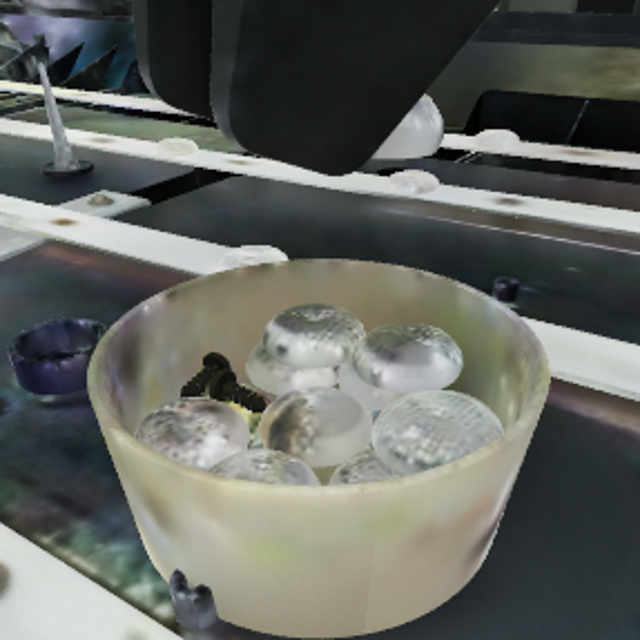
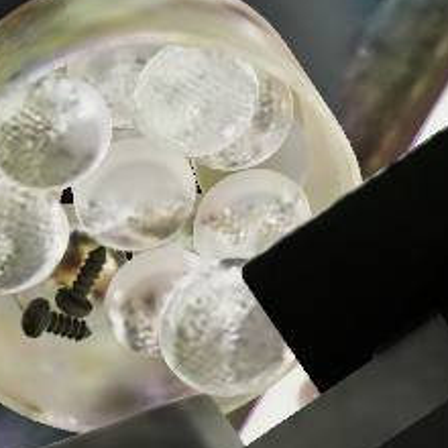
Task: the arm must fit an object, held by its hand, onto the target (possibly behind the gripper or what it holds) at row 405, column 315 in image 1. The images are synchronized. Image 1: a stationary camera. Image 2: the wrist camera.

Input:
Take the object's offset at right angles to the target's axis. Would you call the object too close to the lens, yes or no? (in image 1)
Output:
Yes

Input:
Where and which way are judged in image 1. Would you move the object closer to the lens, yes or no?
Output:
No

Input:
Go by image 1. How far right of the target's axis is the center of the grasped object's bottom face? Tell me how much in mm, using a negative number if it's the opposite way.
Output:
+3.4

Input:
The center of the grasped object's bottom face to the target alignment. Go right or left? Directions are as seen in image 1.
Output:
Left
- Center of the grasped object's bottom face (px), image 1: (351, 138)
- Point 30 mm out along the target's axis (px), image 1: (315, 143)
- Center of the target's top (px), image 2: (138, 208)
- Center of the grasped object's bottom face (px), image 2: (230, 322)
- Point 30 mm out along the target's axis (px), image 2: (172, 348)
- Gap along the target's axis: 31.7 mm
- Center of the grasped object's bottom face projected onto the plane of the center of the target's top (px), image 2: (186, 177)
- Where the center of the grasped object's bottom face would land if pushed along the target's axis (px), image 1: (341, 433)

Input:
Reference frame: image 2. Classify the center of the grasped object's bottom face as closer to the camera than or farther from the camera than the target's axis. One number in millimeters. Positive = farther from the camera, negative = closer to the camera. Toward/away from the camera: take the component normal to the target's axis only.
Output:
-2.3

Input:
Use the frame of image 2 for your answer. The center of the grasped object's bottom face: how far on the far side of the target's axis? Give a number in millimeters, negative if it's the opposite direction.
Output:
-2.3

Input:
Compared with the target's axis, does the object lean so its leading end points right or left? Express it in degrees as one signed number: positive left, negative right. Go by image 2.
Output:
-1

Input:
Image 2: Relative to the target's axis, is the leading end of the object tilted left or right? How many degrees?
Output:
1° right
